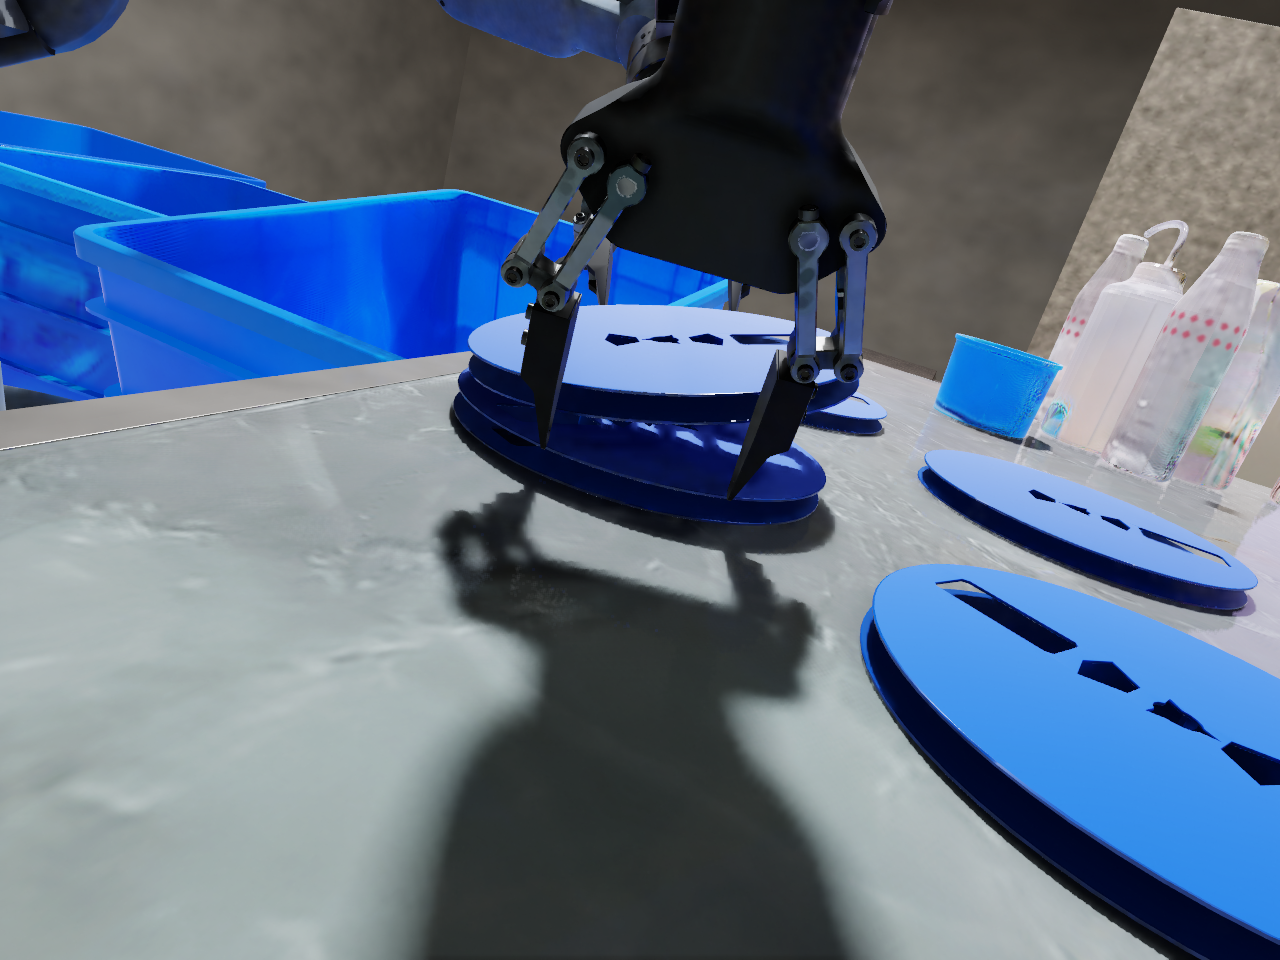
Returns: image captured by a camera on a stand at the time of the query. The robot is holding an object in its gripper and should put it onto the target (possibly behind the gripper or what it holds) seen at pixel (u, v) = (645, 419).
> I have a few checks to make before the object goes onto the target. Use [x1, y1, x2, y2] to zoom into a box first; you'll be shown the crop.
[270, 50, 920, 700]
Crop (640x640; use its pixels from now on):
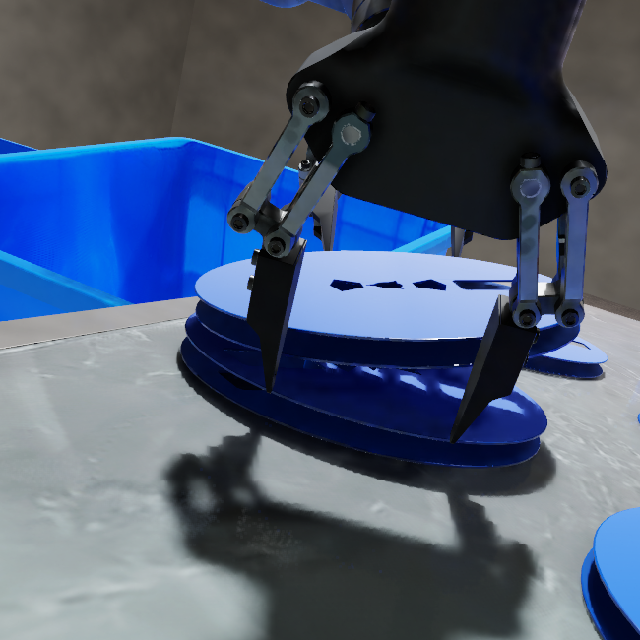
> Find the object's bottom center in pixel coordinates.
[387, 309]
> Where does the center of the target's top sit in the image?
[370, 363]
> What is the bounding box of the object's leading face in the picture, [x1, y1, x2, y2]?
[195, 271, 580, 369]
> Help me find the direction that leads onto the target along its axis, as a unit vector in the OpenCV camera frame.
[-0.26, 0.91, 0.32]
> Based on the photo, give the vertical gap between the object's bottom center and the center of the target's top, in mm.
27.7
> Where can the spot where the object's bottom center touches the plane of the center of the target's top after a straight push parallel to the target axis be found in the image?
[371, 364]
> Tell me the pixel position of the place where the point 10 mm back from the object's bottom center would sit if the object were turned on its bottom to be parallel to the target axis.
[393, 289]
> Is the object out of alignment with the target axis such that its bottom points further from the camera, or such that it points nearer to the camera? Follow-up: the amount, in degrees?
4° further
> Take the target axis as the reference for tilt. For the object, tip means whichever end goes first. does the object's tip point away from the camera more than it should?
yes
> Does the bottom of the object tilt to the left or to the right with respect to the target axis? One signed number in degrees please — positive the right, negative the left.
13
